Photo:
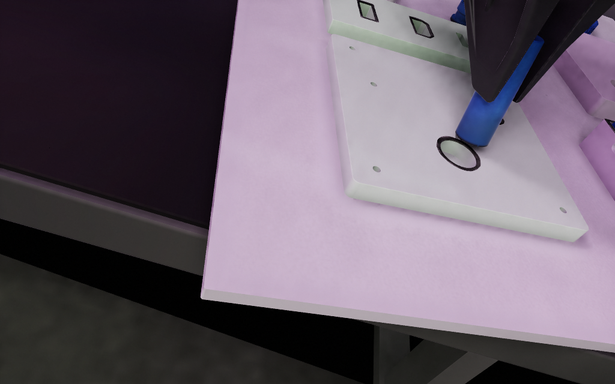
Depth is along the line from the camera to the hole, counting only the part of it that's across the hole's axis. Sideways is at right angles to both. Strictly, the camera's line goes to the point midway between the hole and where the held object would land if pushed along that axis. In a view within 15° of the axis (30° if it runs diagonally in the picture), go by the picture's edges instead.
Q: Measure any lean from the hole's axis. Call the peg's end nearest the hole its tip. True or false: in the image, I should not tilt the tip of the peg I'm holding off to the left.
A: False

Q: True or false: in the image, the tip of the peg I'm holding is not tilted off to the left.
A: True

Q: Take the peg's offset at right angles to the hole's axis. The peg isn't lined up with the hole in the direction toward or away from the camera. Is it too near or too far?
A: Too far

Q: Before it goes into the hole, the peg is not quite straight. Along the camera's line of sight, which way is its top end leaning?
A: Away from the camera
